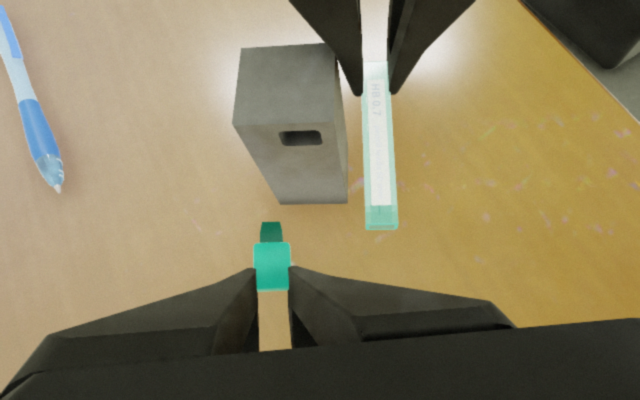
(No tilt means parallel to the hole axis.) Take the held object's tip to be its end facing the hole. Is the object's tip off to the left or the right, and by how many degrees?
The left, 6°
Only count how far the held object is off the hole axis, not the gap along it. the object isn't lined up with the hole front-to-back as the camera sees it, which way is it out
back, away from the camera
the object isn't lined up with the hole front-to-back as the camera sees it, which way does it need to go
forward, toward the camera
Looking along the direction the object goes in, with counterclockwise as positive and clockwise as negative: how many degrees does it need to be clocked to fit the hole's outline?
13°
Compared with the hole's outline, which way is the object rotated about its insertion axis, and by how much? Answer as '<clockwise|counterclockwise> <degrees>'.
clockwise 13
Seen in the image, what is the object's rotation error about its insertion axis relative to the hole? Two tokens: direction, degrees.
clockwise 13
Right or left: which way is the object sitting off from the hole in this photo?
left
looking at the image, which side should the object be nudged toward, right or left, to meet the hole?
right
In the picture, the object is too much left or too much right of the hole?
Too much left
